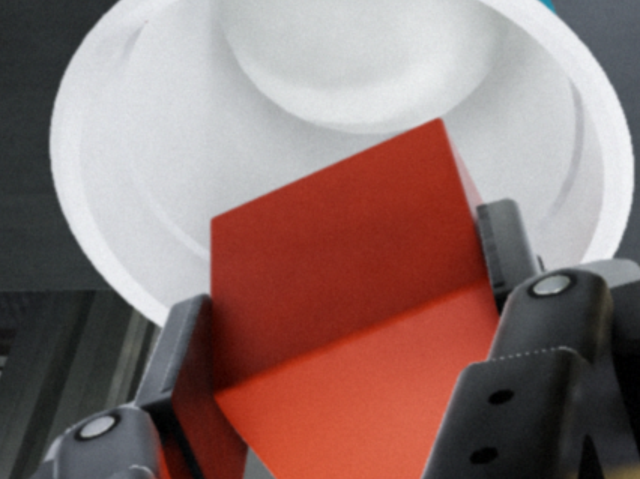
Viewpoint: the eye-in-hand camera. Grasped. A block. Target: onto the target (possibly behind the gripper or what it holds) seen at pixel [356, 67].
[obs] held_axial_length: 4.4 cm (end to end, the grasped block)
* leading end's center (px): (375, 255)
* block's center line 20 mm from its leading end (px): (388, 328)
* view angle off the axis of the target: 34°
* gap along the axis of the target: 43 mm
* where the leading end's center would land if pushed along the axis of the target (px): (386, 115)
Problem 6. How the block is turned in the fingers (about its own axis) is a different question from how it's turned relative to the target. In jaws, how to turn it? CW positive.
+7°
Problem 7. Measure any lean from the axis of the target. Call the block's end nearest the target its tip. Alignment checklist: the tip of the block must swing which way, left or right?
right
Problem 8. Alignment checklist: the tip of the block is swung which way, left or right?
left
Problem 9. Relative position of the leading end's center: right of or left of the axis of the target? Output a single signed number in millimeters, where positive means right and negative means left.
7
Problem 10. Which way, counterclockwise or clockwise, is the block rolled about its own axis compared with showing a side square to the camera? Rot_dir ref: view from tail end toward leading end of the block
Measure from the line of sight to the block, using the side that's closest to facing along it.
counterclockwise
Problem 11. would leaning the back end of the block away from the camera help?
yes
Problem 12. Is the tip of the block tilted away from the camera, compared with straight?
Yes
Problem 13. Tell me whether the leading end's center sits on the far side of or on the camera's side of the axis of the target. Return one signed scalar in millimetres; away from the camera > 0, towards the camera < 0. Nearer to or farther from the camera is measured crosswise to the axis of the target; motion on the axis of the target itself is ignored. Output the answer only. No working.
11
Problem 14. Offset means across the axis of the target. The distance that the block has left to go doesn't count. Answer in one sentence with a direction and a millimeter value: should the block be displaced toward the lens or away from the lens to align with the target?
It should be displaced 11 mm toward the lens.
